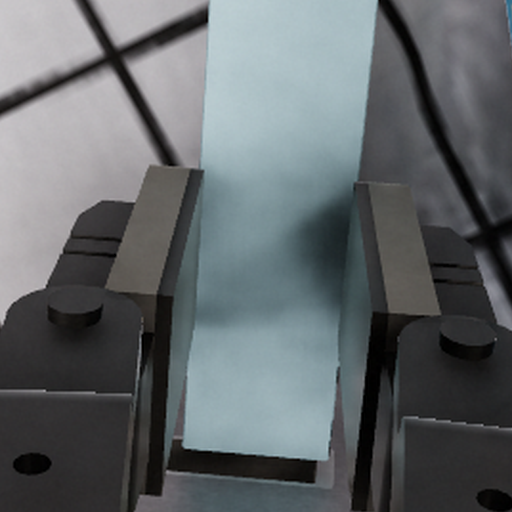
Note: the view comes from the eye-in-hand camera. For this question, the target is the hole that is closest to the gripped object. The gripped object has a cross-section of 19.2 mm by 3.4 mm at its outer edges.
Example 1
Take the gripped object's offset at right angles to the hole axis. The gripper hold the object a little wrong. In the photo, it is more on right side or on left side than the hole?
Right side
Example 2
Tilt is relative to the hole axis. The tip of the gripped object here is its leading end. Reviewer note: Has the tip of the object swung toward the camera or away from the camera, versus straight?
The tip has swung 3° away from the camera.
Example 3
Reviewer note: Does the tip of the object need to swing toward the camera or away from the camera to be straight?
The tip needs to swing 3° toward the camera.
